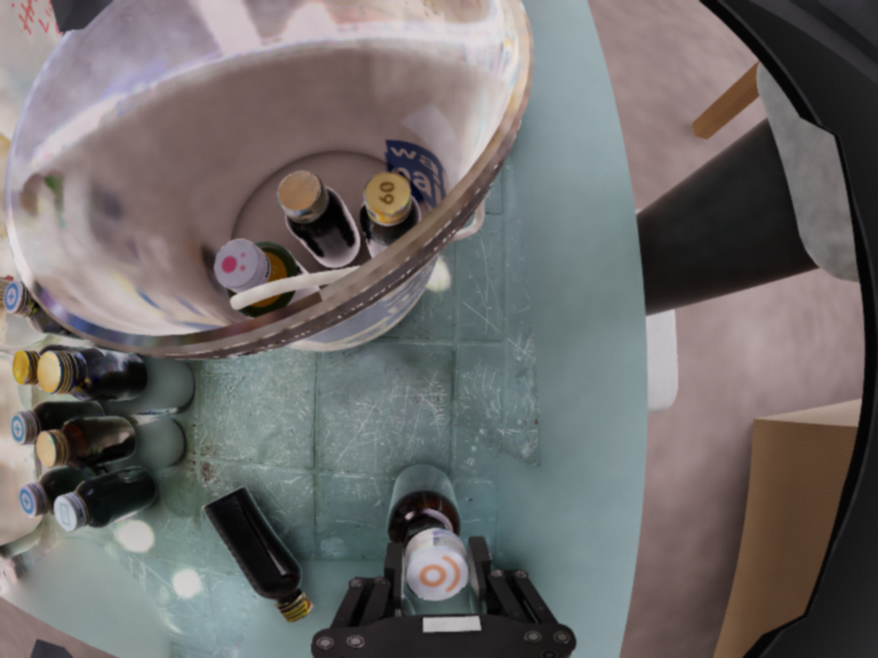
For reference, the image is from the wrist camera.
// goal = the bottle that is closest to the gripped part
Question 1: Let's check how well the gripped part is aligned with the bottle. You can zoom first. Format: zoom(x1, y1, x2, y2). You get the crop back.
zoom(360, 480, 490, 610)
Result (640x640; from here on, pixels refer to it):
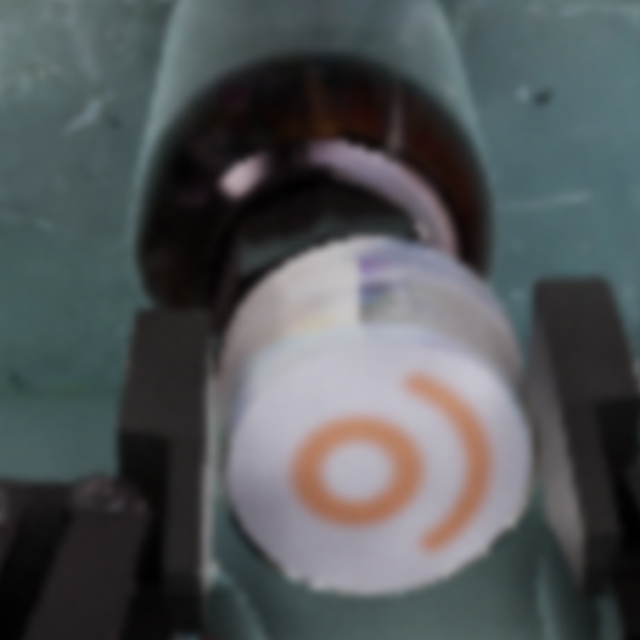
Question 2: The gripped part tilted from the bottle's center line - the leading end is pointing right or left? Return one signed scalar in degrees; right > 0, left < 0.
-0.1
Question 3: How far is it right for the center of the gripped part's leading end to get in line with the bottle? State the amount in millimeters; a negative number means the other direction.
-3
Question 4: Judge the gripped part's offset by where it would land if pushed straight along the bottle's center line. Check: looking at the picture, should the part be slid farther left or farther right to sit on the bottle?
Farther left
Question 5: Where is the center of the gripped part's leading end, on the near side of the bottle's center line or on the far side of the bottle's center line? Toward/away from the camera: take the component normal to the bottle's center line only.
Near side
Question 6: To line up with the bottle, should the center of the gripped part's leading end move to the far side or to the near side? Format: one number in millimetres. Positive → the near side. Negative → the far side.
-2
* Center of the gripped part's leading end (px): (366, 377)
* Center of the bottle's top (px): (336, 347)
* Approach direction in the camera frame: [-0.06, 0.11, 0.99]
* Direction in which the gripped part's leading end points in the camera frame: [-0.06, 0.11, 0.99]
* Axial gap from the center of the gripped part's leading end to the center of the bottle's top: 13 mm
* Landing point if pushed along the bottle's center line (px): (360, 330)
